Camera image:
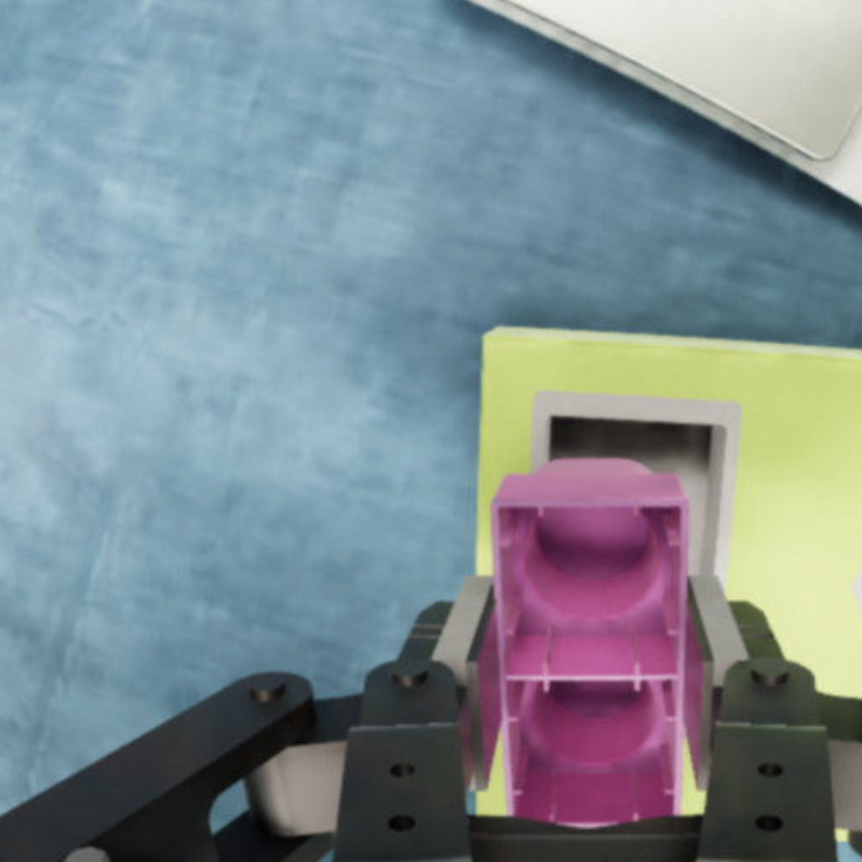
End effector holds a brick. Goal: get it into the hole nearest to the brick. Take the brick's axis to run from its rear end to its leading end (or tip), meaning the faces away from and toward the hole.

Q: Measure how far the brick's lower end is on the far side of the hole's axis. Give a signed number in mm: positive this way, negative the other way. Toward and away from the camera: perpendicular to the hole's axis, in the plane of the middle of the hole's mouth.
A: +1.8
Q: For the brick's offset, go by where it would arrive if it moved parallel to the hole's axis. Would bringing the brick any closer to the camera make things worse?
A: No
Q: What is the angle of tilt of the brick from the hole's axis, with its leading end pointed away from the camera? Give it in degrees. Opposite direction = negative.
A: 0
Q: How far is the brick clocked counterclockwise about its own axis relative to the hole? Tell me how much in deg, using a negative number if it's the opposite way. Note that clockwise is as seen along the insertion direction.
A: +4
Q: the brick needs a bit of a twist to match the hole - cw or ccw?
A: cw
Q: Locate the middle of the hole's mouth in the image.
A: (626, 577)
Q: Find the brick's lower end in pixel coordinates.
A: (593, 598)
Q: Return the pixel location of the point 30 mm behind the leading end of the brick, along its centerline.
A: (592, 659)
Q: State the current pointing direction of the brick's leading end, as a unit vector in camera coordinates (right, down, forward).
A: [-0.03, -0.17, 0.98]
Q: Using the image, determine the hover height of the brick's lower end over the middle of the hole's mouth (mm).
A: 7.0 mm
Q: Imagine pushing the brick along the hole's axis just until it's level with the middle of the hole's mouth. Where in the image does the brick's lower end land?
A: (593, 586)
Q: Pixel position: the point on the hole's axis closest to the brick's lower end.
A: (627, 589)
